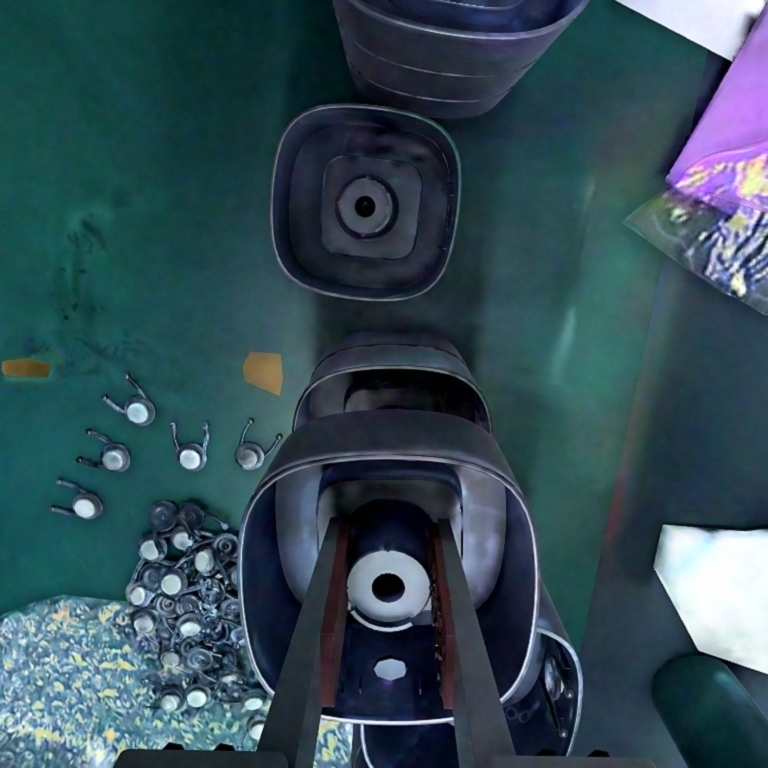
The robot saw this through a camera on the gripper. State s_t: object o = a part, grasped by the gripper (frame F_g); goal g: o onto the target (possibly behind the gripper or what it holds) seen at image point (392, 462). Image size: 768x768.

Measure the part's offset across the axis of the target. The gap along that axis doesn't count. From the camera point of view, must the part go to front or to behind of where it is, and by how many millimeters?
To front, 4 mm
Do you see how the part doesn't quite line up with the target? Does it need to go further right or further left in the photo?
It needs to go further right.
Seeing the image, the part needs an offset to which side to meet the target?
The right
